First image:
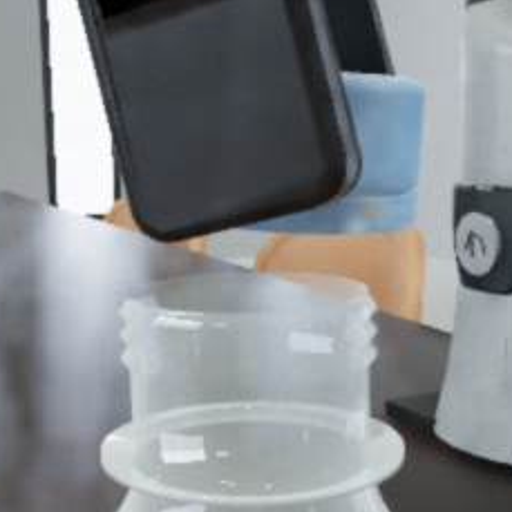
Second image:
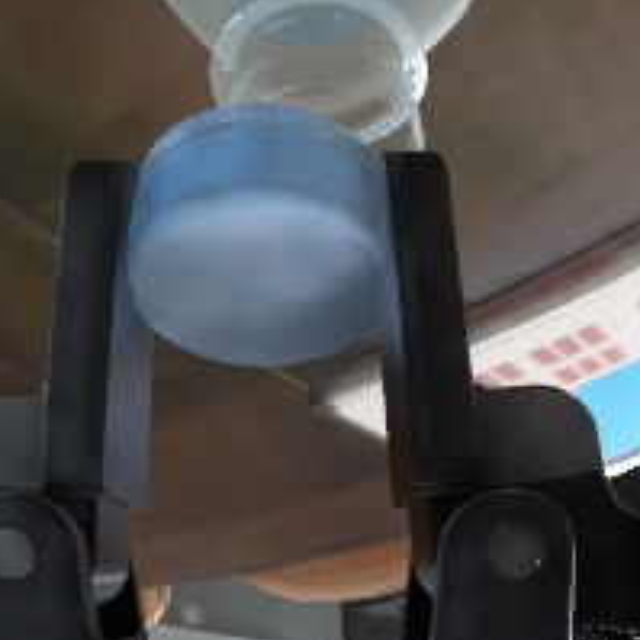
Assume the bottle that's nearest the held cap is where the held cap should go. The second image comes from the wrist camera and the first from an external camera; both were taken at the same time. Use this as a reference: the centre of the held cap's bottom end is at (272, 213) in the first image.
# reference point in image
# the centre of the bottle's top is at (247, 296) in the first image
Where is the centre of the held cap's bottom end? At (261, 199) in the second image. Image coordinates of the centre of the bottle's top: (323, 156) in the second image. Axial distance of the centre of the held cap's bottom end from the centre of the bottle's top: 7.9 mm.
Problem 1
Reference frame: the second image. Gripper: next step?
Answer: Swing the held cap's tail end 6° away from the camera, pivoting on its leading end. Move the held cap 7.9 mm right and 0.6 mm away from the camera. Then guide it straight on.
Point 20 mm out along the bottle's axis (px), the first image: (241, 104)
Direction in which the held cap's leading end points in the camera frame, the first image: [-0.06, 0.99, 0.16]
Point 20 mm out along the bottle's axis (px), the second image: (329, 280)
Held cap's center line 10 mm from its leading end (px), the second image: (259, 258)
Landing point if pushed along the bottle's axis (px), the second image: (263, 153)
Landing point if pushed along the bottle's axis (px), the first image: (274, 284)
